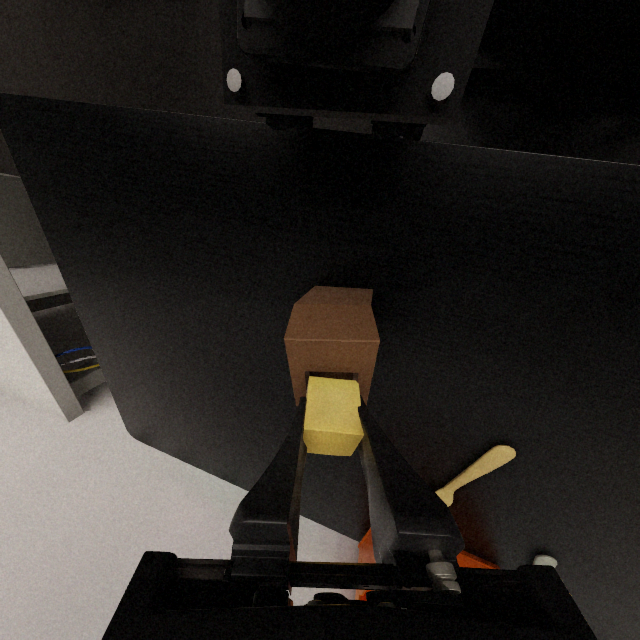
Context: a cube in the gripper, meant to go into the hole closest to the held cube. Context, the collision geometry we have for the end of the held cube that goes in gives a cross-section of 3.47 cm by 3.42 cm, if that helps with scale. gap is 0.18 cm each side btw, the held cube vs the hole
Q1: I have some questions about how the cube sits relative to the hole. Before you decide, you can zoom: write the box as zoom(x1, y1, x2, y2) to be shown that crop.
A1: zoom(290, 370, 400, 480)
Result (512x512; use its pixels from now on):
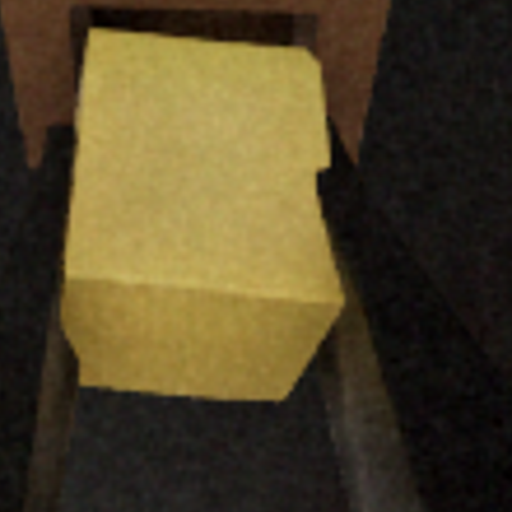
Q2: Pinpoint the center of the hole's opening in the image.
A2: (190, 83)
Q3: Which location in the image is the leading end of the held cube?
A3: (187, 101)
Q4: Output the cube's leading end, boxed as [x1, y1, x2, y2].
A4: [70, 25, 319, 167]
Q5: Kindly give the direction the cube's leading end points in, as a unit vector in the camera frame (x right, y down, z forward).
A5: [0.03, -0.62, 0.79]
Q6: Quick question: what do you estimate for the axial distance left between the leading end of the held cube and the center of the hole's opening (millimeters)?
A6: 4.5 mm
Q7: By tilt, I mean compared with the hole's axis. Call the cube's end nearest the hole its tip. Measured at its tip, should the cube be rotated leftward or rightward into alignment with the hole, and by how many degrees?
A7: Rightward, 2°
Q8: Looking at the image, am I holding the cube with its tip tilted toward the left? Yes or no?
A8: Yes
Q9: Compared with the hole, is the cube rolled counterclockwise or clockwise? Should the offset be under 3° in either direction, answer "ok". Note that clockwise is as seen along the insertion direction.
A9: clockwise
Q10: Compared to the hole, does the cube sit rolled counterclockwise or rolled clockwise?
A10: clockwise
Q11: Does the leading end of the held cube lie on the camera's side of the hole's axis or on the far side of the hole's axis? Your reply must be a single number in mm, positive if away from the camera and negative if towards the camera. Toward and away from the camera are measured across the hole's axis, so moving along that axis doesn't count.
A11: -1.7
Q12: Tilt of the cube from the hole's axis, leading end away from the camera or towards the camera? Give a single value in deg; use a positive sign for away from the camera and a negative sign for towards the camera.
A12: -1
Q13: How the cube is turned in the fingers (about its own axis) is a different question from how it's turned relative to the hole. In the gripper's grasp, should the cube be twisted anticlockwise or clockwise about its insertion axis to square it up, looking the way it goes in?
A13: Anticlockwise
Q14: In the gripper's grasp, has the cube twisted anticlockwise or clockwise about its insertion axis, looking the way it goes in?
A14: Clockwise
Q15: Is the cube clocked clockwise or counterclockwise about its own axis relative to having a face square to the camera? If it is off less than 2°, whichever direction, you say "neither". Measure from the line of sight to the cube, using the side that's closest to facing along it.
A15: clockwise
